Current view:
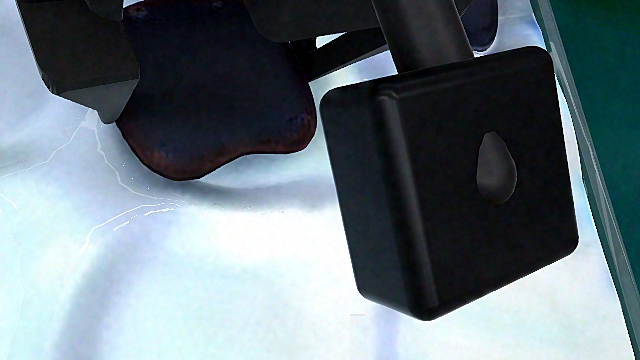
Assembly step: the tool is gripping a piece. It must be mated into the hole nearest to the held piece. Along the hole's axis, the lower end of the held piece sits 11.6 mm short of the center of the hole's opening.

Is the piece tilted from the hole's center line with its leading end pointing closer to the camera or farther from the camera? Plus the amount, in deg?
Farther, 6°
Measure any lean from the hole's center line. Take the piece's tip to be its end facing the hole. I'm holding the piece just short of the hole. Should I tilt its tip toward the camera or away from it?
Toward the camera.
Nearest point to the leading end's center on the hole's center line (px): x=223, y=80
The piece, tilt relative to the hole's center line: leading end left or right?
Left
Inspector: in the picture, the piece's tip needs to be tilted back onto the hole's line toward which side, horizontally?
Right
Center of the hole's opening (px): x=222, y=99
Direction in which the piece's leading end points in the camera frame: [-0.36, 0.41, 0.84]
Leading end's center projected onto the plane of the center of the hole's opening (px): x=211, y=103
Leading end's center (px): x=211, y=83
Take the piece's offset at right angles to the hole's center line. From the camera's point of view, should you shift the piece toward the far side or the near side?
The far side
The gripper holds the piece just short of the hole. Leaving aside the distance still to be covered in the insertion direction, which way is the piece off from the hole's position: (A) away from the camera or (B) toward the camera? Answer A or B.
B
